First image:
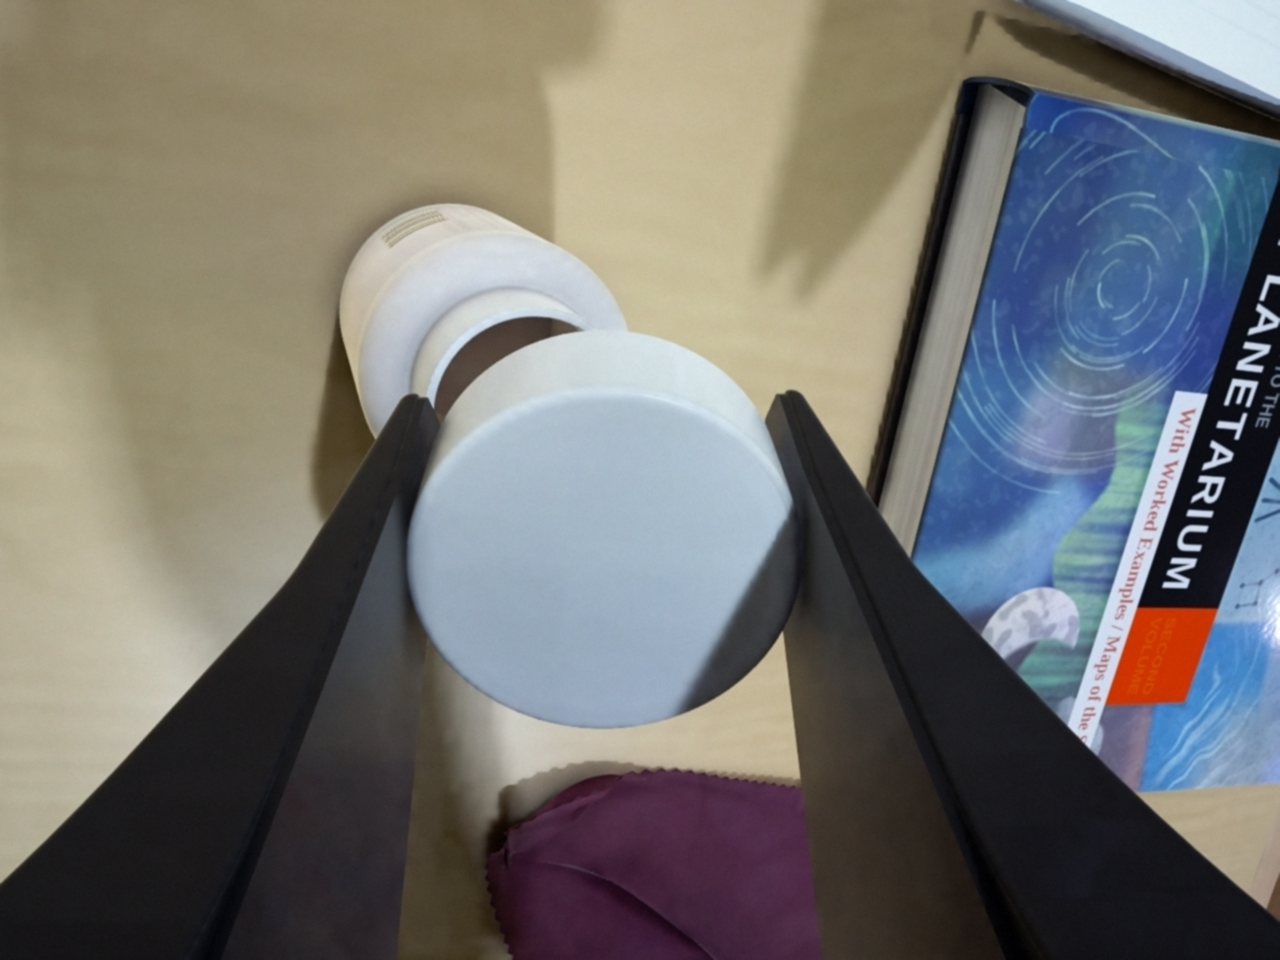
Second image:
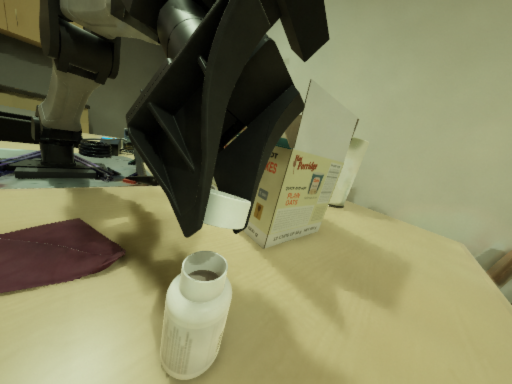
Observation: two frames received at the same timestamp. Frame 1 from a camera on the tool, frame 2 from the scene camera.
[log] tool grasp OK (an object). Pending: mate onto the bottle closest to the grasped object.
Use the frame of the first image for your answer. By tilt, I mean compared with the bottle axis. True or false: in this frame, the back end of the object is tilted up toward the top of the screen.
False
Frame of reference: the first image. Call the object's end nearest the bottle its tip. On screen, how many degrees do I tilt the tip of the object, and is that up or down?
6°, down
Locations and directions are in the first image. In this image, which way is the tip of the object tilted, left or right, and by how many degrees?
Right, 16 degrees
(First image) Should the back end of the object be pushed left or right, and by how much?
Right, 16°
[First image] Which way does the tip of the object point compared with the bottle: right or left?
Right
